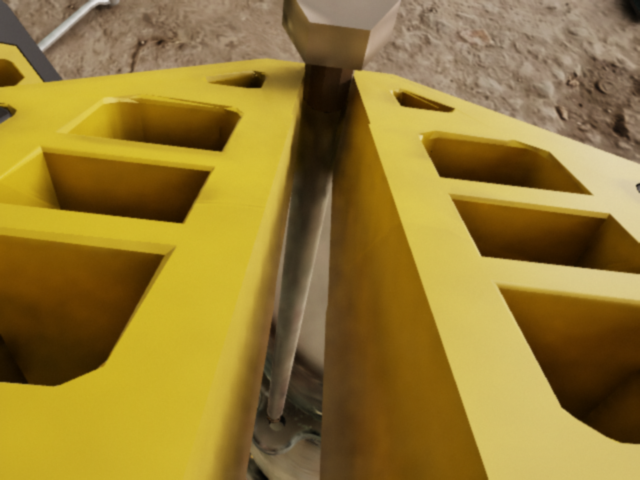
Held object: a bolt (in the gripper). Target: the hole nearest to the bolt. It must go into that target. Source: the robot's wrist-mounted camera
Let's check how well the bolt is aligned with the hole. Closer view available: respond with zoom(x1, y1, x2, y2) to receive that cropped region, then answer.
zoom(220, 360, 320, 460)
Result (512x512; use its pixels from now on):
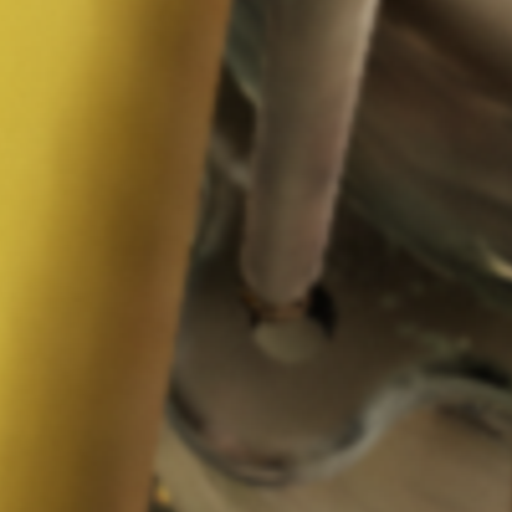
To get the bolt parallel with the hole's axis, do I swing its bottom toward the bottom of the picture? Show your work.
Bottom at (276, 287)
50 mm back along its center line: (307, 97)
If it were straight, that would be at (301, 59)
The difference has a component of 38.1 px toward the bottom of the picture
At about 17.46 px/mm, that's 38.1 / 17.46 = 2.2 mm
Its rear end leans asin(2.2 / 50) = 3° that way, so its bottom points toward the top of the picture
Final answer: Yes
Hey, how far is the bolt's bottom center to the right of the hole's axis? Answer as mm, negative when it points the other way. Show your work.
Bottom at (276, 287), hole at (293, 318)
Gap along the axis ≈ 0.4 mm
Pushed straight in, it lands at (276, 288)
Its miss has a component of 18.1 px to the left
Scale that way ≈ 14.36 px/mm
Offset = 18.1 / 14.36 = 1.3 mm
Final answer: -1.3
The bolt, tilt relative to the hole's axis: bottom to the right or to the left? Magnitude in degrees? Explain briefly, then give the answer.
Bottom at (276, 287)
50 mm back along its center line: (307, 97)
If it were straight, that would be at (301, 59)
The difference has a component of 8.0 px to the right
At about 17.93 px/mm, that's 8.0 / 17.93 = 0.4 mm
Its rear end leans asin(0.4 / 50) = 0° that way
Final answer: 0 degrees
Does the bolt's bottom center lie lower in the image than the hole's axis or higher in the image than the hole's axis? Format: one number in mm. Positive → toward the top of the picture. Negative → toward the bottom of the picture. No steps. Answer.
2.0
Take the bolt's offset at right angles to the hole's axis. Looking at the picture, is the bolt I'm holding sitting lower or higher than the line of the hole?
higher
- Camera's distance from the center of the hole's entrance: 22.7 cm
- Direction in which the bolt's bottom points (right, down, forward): [-0.10, 0.47, 0.88]
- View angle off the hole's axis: 14 degrees
